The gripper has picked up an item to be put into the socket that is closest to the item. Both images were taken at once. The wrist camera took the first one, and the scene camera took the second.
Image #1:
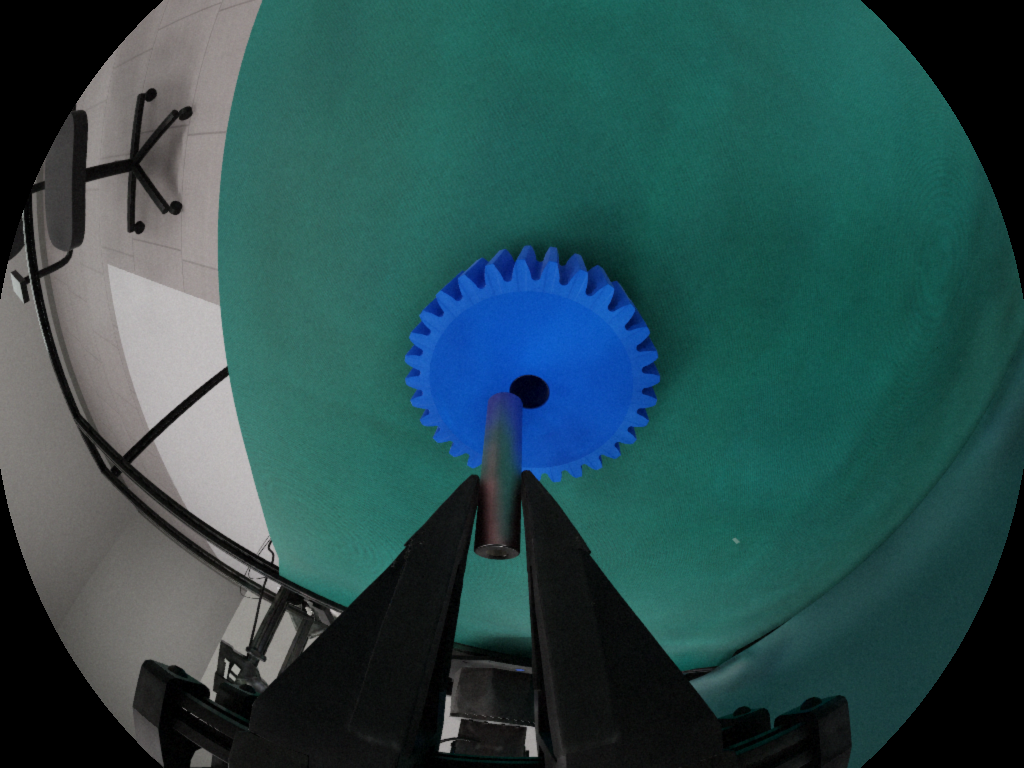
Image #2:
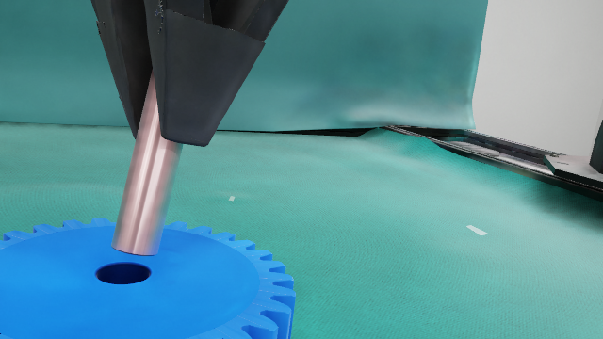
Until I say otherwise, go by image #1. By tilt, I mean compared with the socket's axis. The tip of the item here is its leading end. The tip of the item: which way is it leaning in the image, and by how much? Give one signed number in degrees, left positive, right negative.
7°

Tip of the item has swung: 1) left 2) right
1

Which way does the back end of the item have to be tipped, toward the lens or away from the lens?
Toward the lens

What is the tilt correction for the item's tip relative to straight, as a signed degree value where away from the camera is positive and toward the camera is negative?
+13°

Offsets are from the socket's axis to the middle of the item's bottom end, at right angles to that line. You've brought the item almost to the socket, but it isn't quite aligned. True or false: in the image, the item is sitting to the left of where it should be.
True

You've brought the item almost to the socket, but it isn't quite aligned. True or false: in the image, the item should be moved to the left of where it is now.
False
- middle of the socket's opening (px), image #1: (529, 392)
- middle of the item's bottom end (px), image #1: (505, 403)
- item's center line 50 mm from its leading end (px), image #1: (497, 541)
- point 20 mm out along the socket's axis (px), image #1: (524, 425)
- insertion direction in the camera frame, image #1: [0.11, -0.51, 0.85]
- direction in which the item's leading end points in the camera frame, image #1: [0.03, -0.70, 0.72]
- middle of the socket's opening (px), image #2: (123, 272)
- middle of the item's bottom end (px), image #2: (134, 250)
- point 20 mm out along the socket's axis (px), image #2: (126, 204)
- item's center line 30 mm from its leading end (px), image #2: (160, 140)
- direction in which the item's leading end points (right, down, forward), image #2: [-0.23, 0.97, 0.00]
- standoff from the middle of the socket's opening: 9.7 mm
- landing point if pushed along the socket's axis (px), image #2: (132, 284)
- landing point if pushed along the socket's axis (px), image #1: (508, 389)
